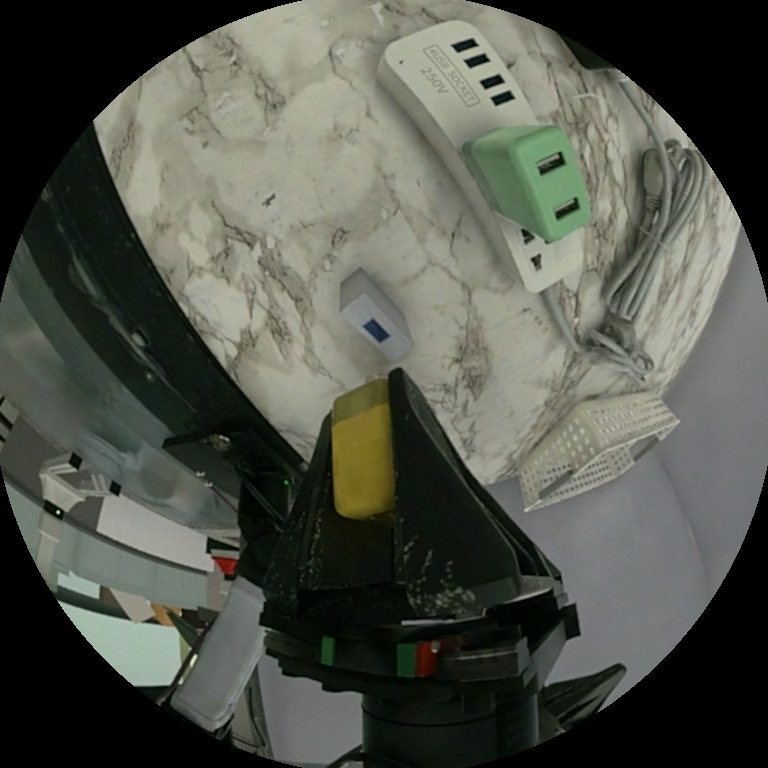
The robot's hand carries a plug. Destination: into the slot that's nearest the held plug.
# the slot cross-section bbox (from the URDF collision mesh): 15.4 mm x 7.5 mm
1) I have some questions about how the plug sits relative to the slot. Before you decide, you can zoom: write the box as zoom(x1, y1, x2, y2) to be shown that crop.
zoom(190, 240, 450, 500)
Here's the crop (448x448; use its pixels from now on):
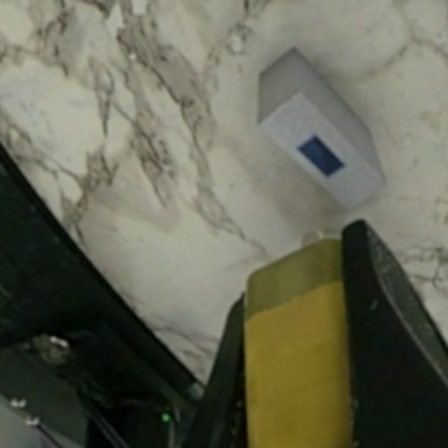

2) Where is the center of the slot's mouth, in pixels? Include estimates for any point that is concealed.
(321, 157)

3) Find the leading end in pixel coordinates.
(323, 245)

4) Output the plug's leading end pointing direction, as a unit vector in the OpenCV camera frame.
[-0.12, -0.74, 0.66]

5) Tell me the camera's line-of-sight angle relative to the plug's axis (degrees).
48

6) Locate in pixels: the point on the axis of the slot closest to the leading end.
(335, 235)

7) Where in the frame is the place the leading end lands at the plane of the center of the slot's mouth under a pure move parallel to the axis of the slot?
(312, 166)

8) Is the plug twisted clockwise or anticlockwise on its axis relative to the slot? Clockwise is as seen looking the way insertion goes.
clockwise

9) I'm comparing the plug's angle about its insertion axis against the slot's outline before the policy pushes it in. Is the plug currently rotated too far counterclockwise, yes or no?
No.

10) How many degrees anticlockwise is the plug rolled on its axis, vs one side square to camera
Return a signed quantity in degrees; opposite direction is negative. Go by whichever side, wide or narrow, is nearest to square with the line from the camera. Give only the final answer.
25

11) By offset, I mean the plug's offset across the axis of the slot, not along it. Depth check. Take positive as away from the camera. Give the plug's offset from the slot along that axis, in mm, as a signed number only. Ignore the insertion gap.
+3

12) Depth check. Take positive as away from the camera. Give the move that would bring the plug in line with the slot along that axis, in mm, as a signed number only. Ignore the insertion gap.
-3

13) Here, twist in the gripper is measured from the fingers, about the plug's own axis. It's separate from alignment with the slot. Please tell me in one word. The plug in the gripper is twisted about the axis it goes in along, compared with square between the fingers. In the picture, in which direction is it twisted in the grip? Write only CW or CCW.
CW

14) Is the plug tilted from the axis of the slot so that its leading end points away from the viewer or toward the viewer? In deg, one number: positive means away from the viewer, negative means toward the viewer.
-1
